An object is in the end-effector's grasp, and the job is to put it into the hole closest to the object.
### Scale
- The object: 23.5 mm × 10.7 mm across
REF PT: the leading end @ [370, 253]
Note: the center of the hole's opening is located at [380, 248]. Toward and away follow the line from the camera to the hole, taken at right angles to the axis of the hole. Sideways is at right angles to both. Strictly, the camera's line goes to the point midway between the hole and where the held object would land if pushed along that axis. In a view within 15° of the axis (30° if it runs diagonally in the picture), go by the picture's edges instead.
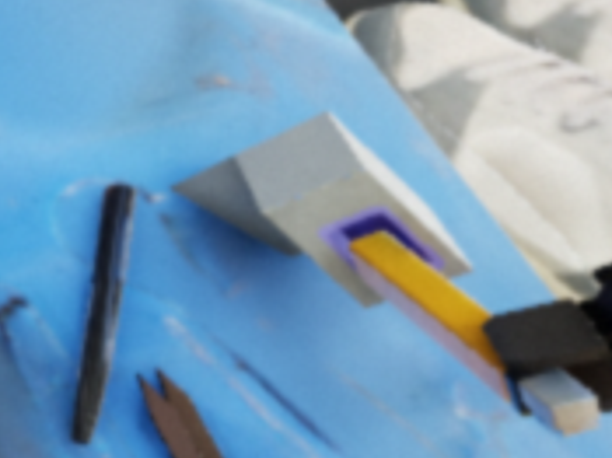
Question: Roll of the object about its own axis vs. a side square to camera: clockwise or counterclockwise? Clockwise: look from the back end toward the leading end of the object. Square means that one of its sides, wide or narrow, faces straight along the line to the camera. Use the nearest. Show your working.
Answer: Across its leading end, its midline runs from [352, 260] to [389, 246]
Square to the camera, that would run from [353, 261] to [387, 244]
So it's rolled about 15° clockwise
So: clockwise
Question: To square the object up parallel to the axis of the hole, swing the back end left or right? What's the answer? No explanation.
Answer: left
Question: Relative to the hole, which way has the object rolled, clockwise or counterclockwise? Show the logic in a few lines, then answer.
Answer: Across its leading end, its midline runs from [352, 260] to [389, 246]
Matched to the hole, that would run from [353, 261] to [387, 244]
So it's rolled about 13° clockwise
So: clockwise
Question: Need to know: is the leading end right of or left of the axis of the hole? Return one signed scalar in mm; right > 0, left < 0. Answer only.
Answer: -2.8
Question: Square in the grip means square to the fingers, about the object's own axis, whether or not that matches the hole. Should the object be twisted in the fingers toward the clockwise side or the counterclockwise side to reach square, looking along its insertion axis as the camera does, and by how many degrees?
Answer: the counterclockwise side, 8 degrees
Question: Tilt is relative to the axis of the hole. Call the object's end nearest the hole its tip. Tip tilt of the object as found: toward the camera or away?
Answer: As found, the tip is tilted 18° toward the camera.
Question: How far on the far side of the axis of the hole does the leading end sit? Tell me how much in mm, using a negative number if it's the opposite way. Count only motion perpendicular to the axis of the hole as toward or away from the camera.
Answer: -4.1
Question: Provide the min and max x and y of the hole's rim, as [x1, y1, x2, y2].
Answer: [325, 211, 436, 283]
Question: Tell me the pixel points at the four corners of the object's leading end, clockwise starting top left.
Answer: [345, 242], [382, 227], [395, 264], [358, 277]
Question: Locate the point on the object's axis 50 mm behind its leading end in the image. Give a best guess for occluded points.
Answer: [487, 349]
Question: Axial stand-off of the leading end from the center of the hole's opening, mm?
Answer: 7.0 mm
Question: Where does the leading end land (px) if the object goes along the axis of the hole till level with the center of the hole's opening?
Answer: [364, 243]
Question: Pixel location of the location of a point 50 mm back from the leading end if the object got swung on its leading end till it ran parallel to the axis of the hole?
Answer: [418, 334]
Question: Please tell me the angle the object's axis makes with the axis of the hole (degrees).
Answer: 23°
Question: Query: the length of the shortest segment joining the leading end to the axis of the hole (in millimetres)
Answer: 4.9 mm
